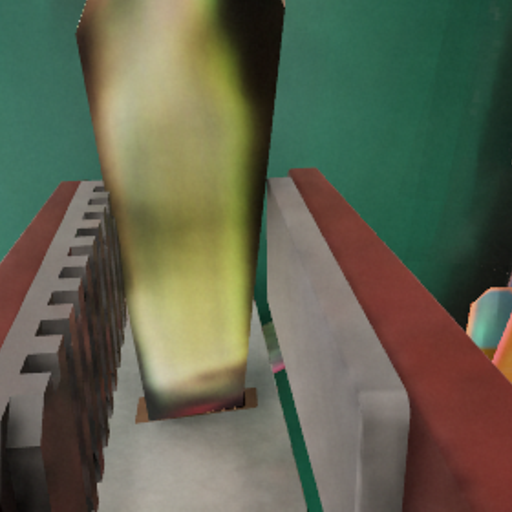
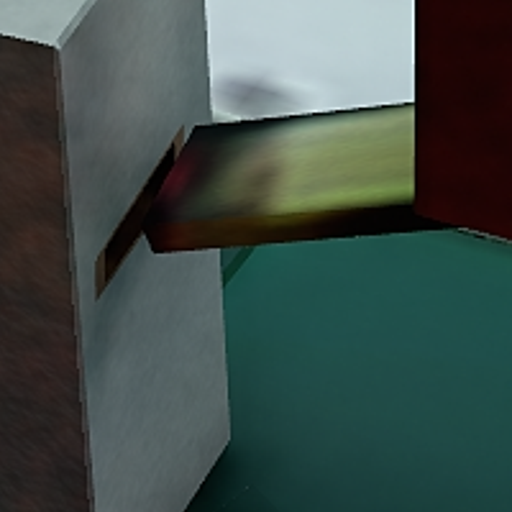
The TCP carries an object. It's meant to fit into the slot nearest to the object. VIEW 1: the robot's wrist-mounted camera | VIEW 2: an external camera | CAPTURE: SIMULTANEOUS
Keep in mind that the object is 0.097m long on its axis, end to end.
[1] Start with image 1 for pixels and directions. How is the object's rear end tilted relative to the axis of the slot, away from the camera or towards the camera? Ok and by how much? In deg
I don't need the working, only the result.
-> 21° towards
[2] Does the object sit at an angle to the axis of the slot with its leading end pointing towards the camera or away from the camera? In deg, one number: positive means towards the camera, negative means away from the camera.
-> -21
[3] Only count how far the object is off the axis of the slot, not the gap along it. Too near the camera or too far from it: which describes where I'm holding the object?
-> Too near the camera.
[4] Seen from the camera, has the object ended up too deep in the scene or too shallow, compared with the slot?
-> Too shallow
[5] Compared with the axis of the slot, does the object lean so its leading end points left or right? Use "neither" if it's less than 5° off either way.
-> neither
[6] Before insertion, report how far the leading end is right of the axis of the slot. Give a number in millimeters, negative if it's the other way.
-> 0
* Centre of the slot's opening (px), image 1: (197, 405)
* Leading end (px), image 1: (196, 405)
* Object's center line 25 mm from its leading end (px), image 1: (192, 334)
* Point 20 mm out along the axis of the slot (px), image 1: (192, 321)
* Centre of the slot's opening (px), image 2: (140, 211)
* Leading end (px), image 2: (169, 189)
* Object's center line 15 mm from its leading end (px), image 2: (286, 177)
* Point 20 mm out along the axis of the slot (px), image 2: (308, 250)
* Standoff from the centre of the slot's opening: 4 mm
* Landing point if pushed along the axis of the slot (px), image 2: (139, 182)
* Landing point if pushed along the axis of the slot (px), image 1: (197, 420)
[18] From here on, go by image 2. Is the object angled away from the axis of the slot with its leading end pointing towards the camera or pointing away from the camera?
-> Away
